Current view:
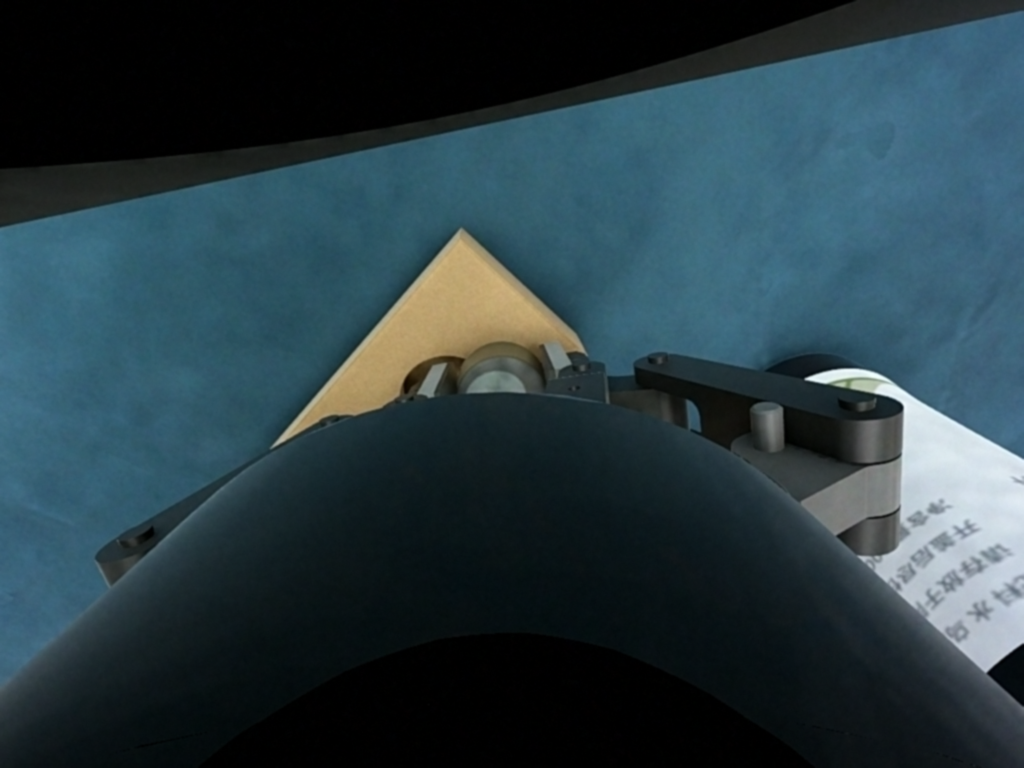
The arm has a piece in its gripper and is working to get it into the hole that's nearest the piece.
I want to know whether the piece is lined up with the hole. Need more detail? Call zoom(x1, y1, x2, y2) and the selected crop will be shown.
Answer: zoom(300, 230, 600, 530)
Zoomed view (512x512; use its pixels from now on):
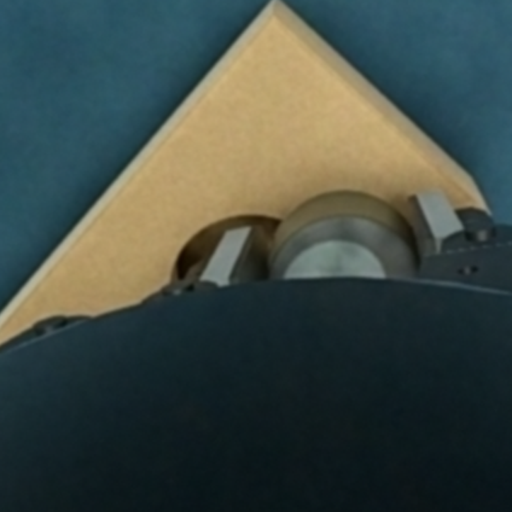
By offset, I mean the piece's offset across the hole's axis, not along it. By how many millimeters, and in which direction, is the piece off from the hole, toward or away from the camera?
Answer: 8.9 mm toward the camera
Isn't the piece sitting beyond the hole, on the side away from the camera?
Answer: No
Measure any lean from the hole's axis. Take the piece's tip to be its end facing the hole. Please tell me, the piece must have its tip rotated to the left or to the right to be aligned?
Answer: To the left.
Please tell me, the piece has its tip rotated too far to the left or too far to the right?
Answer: Too far to the right.
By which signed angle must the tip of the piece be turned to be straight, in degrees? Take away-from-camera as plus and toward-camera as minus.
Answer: -8°
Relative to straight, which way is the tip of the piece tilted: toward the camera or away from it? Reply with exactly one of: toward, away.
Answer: away
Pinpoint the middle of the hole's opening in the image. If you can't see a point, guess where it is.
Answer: (253, 291)
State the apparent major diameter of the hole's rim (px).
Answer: 167 px
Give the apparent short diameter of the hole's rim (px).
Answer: 146 px
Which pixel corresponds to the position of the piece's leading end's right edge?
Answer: (420, 265)
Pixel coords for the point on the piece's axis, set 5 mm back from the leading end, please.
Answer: (345, 271)
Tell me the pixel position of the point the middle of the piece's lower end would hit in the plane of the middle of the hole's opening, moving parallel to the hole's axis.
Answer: (344, 253)
